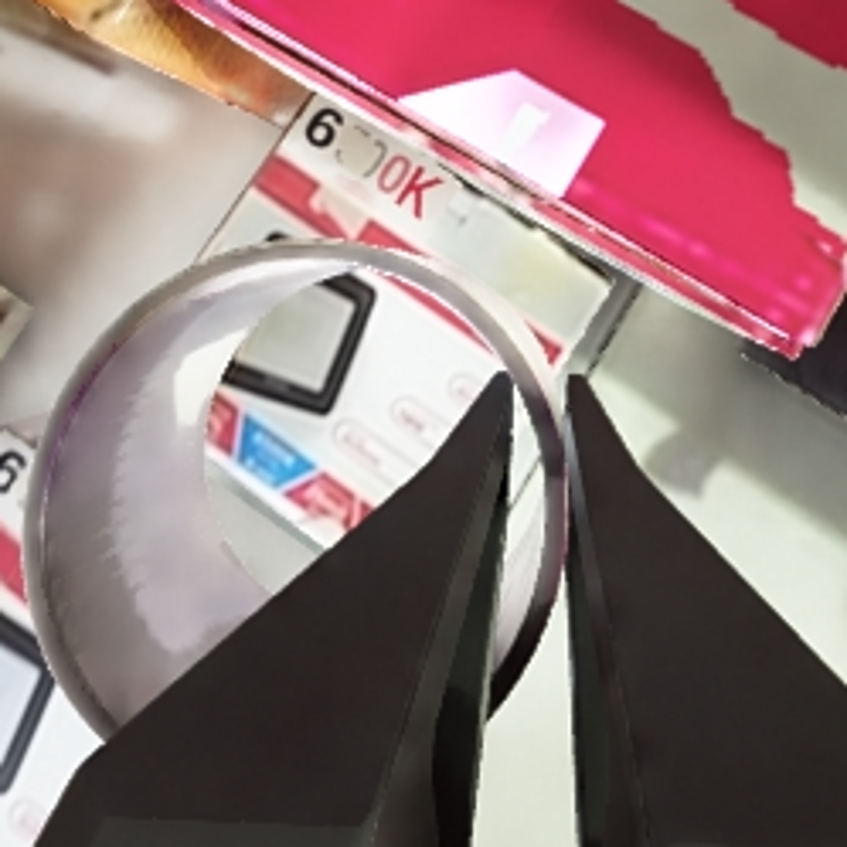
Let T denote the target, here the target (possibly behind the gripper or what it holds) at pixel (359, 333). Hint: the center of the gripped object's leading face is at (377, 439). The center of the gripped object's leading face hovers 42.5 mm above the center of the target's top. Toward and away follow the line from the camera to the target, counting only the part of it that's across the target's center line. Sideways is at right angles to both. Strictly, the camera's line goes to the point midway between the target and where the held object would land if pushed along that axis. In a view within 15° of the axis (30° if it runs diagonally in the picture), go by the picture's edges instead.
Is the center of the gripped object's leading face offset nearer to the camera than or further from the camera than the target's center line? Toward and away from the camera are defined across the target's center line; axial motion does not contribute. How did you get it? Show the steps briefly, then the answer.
Leading end at (377, 439), target at (359, 333)
Gap along the axis ≈ 42.5 mm
Pushed straight on, it lands at (423, 398)
Its miss has a component of 28.0 px nearer to the camera
Scale that way ≈ 3.57 px/mm
Offset = 28.0 / 3.57 = 7.8 mm
Final answer: nearer
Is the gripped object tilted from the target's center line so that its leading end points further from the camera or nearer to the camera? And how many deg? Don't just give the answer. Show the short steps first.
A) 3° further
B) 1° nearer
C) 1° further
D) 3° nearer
If it were straight, the gripped object would be seen about 22° from end-on
It's seen about 19° from end-on
Its rear end leans 22 - 19 = 3° nearer to the camera, so its leading end points further from the camera
Final answer: A
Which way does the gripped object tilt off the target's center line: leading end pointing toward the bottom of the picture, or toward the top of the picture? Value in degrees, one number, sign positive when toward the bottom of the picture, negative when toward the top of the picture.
1
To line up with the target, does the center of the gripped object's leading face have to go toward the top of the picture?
yes
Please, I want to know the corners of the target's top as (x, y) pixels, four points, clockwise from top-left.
(315, 80), (619, 278), (407, 611), (102, 387)
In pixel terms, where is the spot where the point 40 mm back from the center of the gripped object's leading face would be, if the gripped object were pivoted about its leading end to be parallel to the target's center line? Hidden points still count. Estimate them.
(296, 511)
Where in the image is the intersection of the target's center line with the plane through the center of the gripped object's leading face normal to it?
(294, 353)
